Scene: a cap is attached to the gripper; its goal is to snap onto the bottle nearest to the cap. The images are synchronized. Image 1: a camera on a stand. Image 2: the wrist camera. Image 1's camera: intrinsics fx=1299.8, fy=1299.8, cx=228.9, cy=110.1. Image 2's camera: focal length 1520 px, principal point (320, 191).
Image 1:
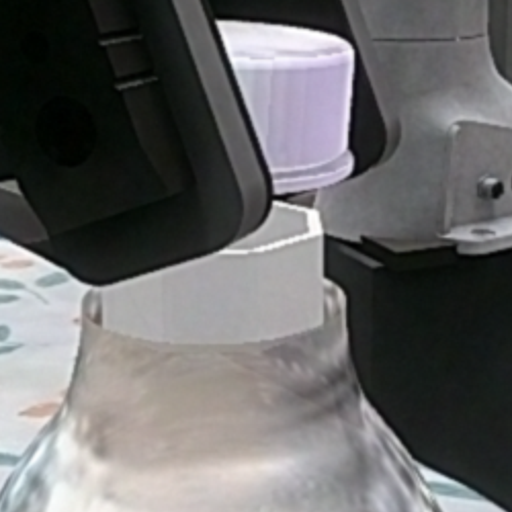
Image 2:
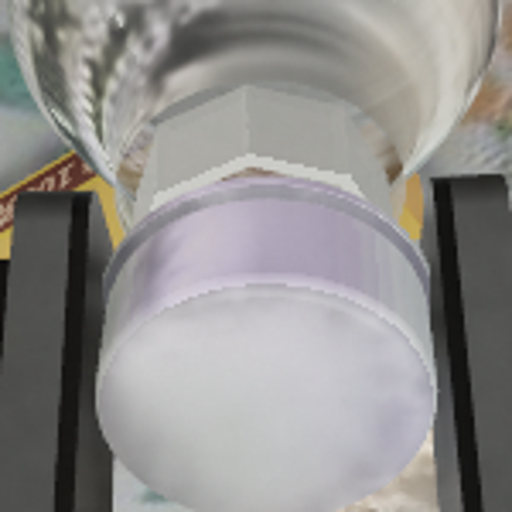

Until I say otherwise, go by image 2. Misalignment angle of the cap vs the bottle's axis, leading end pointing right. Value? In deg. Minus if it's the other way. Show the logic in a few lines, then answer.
Leading end at (267, 308)
10 mm back along its center line: (268, 383)
If it were straight, that would be at (269, 388)
The difference has a component of 1.8 px left
At about 11.25 px/mm, that's 1.8 / 11.25 = 0.2 mm
Its tail end leans asin(0.2 / 10) = 1° that way, so its leading end points right
Answer: 1
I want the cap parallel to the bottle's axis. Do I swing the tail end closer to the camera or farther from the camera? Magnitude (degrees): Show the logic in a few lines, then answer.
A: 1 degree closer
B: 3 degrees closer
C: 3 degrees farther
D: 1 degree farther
Leading end at (267, 308)
10 mm back along its center line: (268, 383)
If it were straight, that would be at (269, 388)
The difference has a component of 4.5 px closer to the camera
At about 7.61 px/mm, that's 4.5 / 7.61 = 0.6 mm
Its tail end leans asin(0.6 / 10) = 3° that way, so its leading end points farther from the camera
Answer: C
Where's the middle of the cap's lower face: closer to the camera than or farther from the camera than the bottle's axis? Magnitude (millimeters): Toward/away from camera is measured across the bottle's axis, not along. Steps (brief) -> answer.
Image 2: leading end at (267, 308), bottle at (262, 256)
Image 1: leading end at (209, 160), bottle at (212, 222)
Let g be the gap along the axis, d the offset away from image 2's camera, and s the offset to the right in image 2
s ≈ 0.4 mm
In image 2 it looks 4.9 mm out along the axis: 0.68 g + 0.73 d = 4.9
In image 1 it looks 6.8 mm out along the axis: 0.97 g + 0.12 d - 0.22 s = 6.8
Solving: g = 7.1 mm, d = 0.1 mm
Answer: farther, 0.1 mm
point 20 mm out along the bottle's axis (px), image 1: (209, 43)
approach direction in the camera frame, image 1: [0.01, 0.99, 0.17]
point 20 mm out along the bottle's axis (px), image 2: (266, 412)
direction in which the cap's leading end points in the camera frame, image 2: [-0.03, -0.60, 0.80]
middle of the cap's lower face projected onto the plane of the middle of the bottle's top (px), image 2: (266, 257)
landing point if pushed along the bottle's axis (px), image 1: (210, 222)
